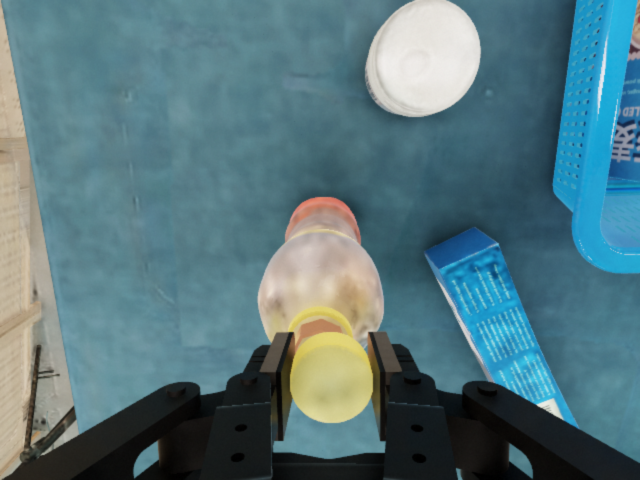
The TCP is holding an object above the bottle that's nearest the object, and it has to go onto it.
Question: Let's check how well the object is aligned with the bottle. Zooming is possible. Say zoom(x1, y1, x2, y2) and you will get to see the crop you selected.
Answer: zoom(230, 300, 390, 460)
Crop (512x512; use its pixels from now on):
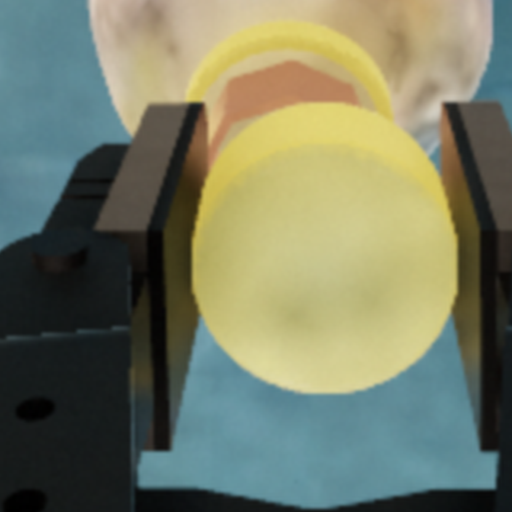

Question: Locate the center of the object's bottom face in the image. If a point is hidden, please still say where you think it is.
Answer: (323, 216)

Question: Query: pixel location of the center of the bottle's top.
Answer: (286, 177)

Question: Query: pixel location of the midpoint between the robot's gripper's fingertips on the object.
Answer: (324, 201)

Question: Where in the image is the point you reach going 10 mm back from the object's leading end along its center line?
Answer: (324, 257)

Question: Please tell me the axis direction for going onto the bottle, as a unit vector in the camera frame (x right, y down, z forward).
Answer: [0.01, -0.28, 0.96]

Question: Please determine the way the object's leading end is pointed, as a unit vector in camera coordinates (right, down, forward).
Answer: [0.01, -0.13, 0.99]

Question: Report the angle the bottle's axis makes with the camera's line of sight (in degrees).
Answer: 33 degrees

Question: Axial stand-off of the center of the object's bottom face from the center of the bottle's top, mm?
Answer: 15.5 mm

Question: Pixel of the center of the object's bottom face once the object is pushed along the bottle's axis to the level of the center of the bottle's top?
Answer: (321, 146)

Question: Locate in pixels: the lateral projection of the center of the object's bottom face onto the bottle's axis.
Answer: (284, 249)

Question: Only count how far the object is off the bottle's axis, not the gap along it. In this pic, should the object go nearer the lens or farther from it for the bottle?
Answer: Farther

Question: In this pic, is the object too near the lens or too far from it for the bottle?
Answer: Too near

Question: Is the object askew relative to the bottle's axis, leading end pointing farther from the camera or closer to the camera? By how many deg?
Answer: Farther, 8 degrees

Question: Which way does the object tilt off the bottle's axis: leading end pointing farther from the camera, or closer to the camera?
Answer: Farther
